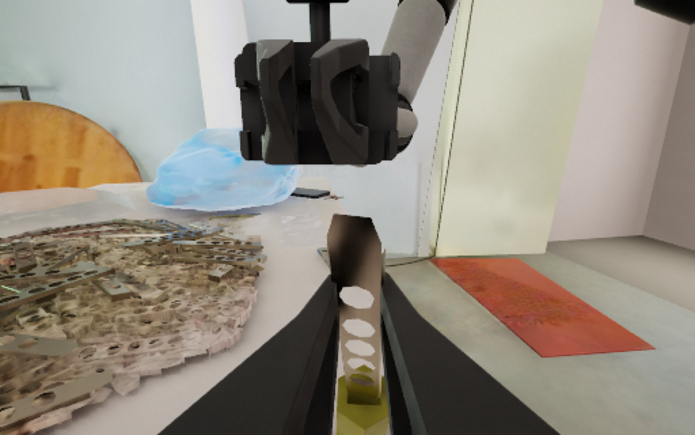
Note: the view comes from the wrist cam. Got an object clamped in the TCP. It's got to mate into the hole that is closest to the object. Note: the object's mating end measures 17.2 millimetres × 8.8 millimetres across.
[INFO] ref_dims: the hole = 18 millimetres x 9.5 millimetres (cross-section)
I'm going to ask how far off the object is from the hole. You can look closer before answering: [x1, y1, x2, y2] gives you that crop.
[280, 295, 420, 435]
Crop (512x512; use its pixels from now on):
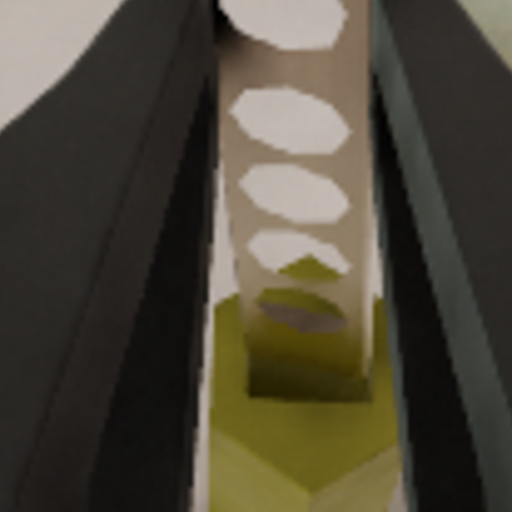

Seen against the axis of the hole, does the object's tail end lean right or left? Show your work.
Leading end at (310,340)
50 mm back along its center line: (303,145)
If it were straight, that would be at (338,153)
The difference has a component of 35.5 px left
At about 8.93 px/mm, that's 35.5 / 8.93 = 4.0 mm
Its tail end leans asin(4.0 / 50) = 5° that way, so its leading end points right
=> Left

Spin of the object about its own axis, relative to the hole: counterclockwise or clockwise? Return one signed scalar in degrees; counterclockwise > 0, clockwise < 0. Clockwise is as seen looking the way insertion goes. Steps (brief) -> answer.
Across its leading end, its midline runs from (250,327) to (371,354)
Matched to the hole, that would run from (249,340) to (371,341)
So it's rolled about 12° clockwise
=> -12

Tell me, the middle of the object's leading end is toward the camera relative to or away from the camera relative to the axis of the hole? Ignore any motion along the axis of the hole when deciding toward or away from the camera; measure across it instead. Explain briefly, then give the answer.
Leading end at (310,340), hole at (309,364)
Gap along the axis ≈ 3.5 mm
Pushed straight in, it lands at (308,350)
Its miss has a component of 13.2 px away from the camera
Scale that way ≈ 7.44 px/mm
Offset = 13.2 / 7.44 = 1.8 mm
=> Away
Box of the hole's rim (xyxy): [245, 326, 375, 404]
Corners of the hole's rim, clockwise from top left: (247,326), (371,332), (375,404), (245,398)
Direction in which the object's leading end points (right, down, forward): [0.05, 0.78, 0.63]
